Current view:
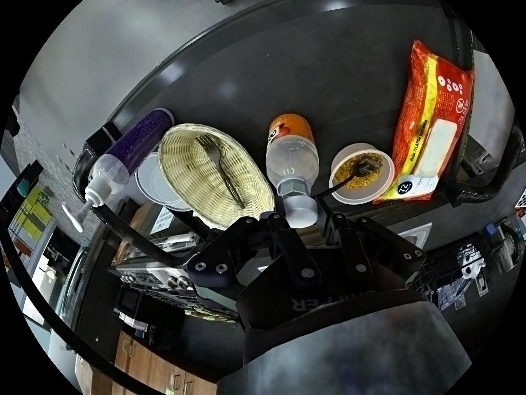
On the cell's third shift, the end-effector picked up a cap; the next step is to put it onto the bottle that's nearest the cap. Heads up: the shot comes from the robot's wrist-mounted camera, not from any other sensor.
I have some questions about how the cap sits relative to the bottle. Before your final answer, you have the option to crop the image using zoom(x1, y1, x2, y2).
zoom(260, 150, 360, 250)
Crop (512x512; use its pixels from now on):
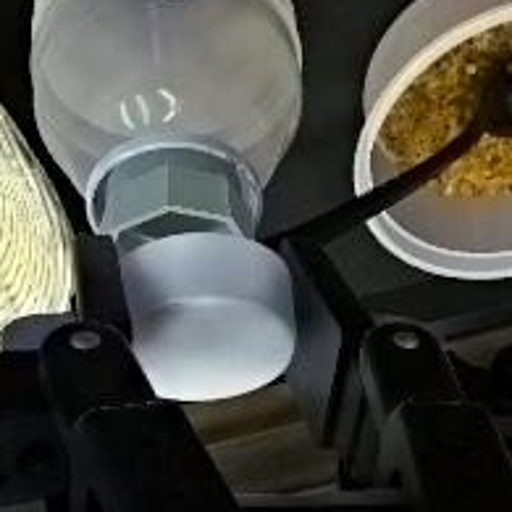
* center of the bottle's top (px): (177, 263)
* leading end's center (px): (197, 290)
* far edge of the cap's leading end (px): (200, 339)
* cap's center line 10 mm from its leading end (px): (200, 337)
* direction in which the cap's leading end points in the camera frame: [0.07, -0.79, 0.60]
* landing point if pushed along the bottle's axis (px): (196, 276)
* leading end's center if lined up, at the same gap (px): (178, 276)

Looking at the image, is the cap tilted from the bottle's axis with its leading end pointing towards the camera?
yes

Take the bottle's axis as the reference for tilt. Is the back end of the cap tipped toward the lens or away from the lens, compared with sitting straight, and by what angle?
Away from the lens, 6°

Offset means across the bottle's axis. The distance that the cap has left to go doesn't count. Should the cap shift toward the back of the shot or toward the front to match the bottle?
Toward the front

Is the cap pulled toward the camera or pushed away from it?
pushed
